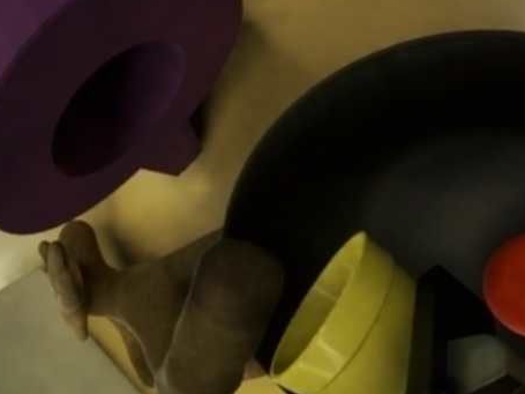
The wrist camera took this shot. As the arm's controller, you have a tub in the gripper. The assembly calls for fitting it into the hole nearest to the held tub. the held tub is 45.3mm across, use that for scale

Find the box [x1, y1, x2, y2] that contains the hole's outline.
[51, 40, 185, 176]

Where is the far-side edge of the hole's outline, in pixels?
[144, 136]

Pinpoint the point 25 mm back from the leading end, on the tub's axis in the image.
[392, 350]

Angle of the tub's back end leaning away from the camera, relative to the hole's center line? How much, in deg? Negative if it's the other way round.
-5

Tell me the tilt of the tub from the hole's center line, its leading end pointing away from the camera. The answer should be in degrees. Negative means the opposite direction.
5

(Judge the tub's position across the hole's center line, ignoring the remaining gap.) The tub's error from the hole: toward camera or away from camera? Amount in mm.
Toward camera, 2.3 mm.

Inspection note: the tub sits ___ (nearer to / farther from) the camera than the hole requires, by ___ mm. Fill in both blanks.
Nearer to, 2.3 mm

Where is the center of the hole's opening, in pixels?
[122, 112]

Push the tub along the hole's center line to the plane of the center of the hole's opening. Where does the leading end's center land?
[119, 109]

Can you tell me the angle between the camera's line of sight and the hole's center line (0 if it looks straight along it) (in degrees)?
61°
